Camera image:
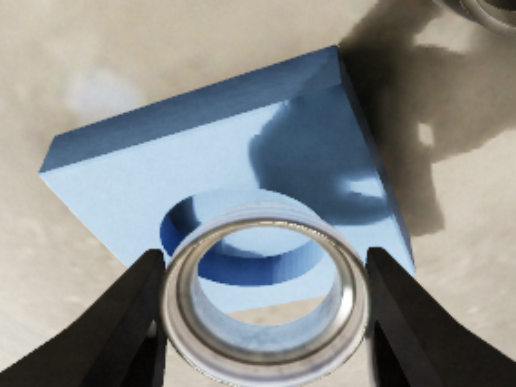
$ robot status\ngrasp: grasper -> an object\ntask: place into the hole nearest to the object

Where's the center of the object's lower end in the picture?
(266, 269)
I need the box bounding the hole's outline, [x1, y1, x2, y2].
[159, 187, 328, 286]
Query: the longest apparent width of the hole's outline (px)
168
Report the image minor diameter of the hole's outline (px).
99
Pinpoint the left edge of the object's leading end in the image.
(189, 264)
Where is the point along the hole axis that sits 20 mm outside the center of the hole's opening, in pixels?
(239, 308)
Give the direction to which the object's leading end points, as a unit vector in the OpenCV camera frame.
[0.02, -0.20, 0.98]
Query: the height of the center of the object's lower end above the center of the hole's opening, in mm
18.9
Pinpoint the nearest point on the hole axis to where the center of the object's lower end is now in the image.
(239, 304)
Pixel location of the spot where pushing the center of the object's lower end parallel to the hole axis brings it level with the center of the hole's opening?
(268, 203)
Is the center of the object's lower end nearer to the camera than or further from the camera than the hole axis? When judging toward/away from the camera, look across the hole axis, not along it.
Nearer
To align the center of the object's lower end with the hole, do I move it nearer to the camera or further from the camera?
Further
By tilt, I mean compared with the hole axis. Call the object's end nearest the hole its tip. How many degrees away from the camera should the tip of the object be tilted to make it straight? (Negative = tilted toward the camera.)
-26.7°
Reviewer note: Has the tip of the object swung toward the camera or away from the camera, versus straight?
The tip has swung 26.7° away from the camera.
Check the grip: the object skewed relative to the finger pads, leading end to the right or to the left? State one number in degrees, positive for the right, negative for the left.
+0.2
